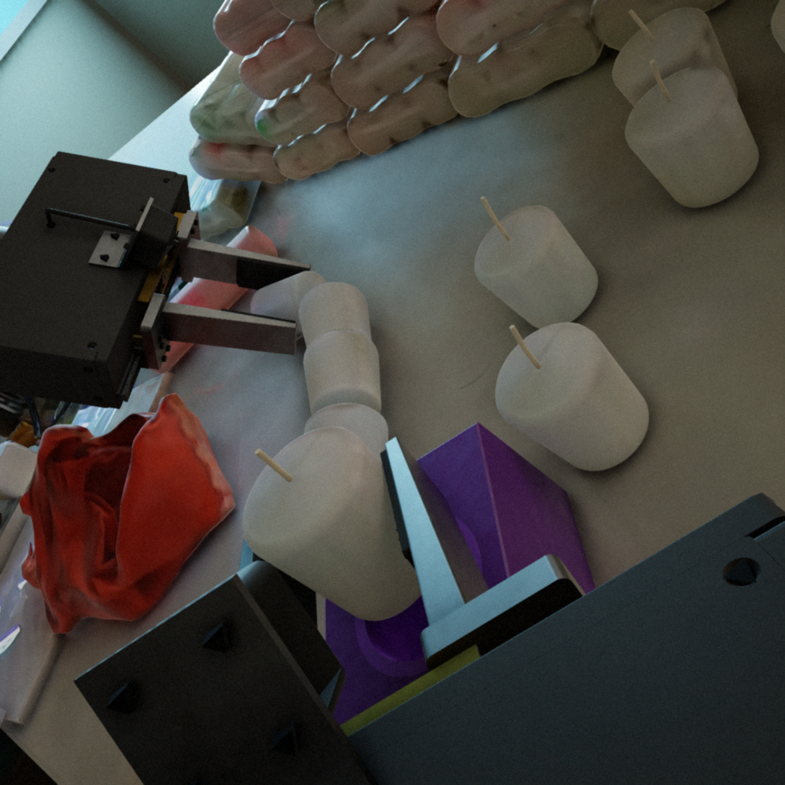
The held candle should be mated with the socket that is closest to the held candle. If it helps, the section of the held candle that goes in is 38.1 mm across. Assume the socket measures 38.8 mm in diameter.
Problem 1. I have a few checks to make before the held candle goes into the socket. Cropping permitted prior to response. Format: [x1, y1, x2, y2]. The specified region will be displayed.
[90, 330, 540, 780]
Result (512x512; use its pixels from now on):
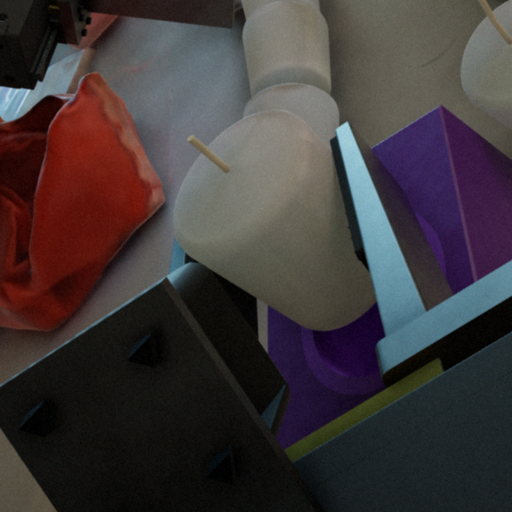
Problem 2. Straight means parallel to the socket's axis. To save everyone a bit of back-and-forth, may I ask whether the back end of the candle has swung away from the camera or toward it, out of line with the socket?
Toward
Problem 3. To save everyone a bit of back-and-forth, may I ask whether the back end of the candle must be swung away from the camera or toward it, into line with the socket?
Away
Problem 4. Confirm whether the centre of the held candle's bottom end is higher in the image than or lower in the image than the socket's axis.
Higher
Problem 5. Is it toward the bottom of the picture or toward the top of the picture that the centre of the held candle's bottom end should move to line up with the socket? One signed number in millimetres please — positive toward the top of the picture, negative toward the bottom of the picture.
-3.1
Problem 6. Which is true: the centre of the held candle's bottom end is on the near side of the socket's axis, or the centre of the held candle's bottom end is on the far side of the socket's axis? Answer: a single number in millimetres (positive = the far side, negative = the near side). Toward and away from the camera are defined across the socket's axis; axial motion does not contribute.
5.6
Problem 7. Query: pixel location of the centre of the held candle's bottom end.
(344, 268)
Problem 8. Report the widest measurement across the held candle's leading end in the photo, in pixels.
139 px
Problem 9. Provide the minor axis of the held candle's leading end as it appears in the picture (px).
92 px
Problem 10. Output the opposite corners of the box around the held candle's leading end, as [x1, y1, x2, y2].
[290, 209, 401, 333]
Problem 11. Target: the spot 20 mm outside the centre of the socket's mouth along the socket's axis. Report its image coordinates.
(313, 266)
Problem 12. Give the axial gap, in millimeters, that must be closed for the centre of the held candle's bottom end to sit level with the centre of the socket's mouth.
6.2 mm
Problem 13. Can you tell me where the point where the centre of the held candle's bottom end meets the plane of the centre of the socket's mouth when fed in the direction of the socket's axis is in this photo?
(360, 277)
